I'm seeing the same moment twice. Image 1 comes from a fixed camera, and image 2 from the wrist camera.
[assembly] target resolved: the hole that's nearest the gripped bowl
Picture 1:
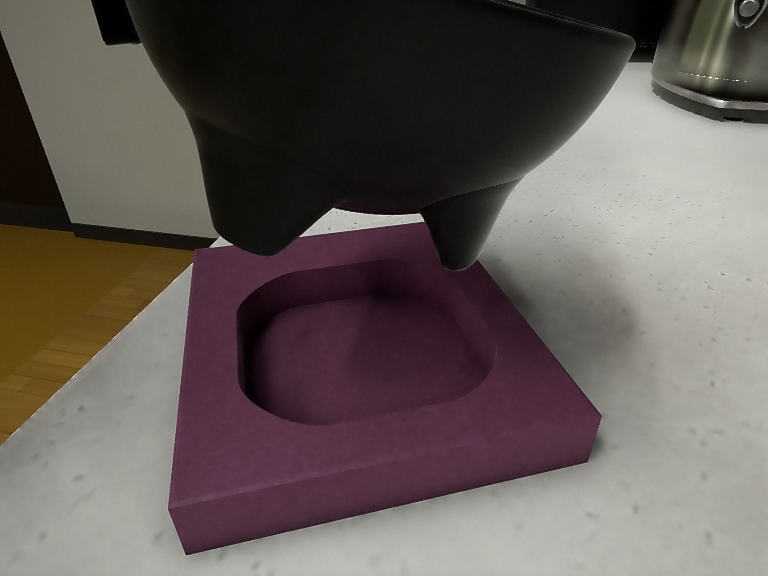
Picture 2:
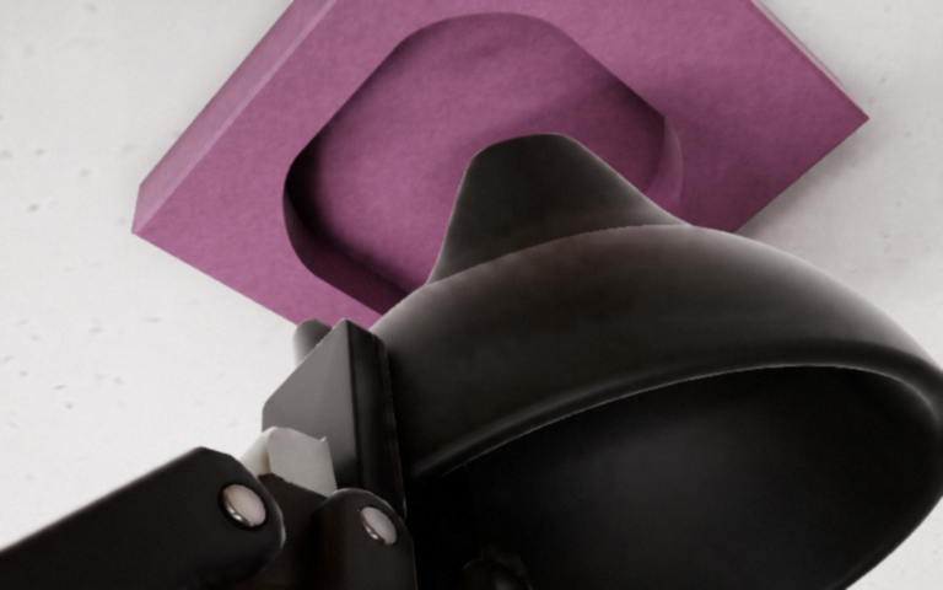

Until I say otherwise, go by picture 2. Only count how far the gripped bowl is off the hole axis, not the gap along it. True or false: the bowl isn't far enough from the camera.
True
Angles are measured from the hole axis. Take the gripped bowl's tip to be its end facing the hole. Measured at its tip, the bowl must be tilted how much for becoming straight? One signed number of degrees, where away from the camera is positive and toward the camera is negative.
+12.3°
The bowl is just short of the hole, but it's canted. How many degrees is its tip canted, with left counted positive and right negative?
+6.5°
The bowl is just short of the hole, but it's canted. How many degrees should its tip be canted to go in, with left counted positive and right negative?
-6.5°
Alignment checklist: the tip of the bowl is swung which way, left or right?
left
